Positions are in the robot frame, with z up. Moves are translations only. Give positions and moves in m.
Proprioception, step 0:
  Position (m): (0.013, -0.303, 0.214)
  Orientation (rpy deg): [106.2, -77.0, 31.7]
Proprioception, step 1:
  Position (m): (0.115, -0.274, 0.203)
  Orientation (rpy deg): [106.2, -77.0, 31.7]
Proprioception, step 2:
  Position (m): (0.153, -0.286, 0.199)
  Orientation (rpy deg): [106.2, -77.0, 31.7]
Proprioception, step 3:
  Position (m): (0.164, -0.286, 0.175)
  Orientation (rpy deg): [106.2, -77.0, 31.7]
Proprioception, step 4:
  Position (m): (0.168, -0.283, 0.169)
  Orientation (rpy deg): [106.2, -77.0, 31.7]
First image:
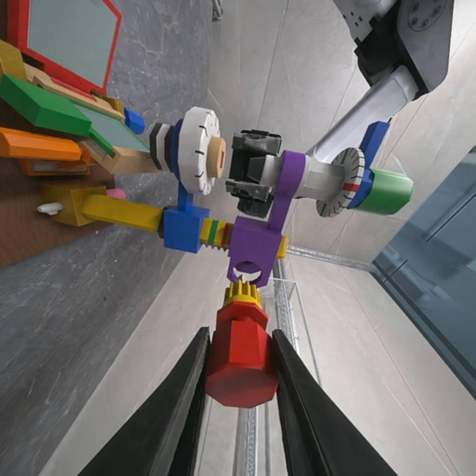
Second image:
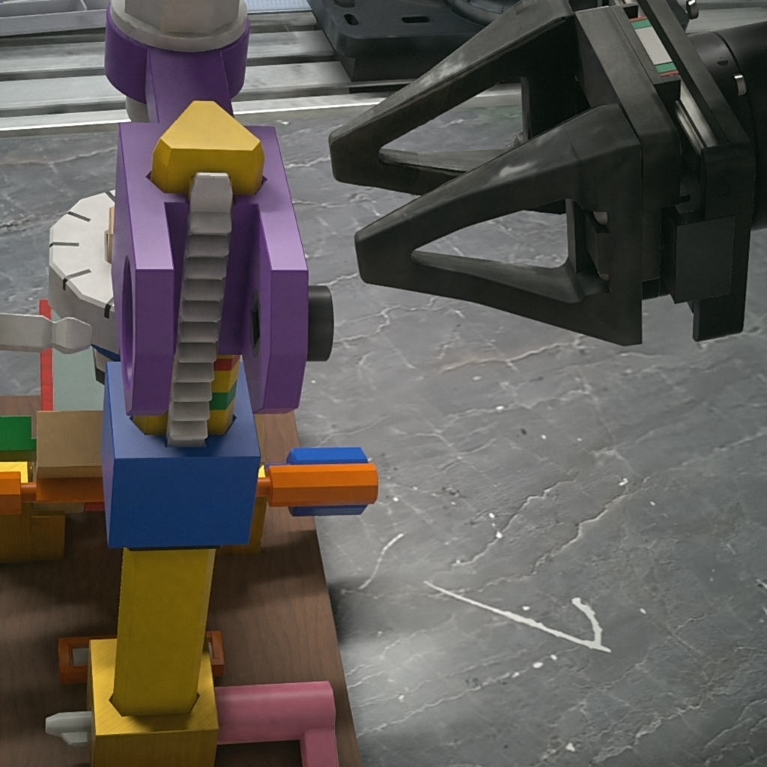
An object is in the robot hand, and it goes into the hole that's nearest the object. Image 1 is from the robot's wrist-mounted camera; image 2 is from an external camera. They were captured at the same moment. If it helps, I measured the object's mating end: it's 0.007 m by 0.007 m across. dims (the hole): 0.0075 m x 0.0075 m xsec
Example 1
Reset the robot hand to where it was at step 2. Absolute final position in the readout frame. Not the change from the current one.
(0.153, -0.286, 0.199)
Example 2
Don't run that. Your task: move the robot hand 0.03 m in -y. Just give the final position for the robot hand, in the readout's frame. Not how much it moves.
(0.168, -0.313, 0.169)
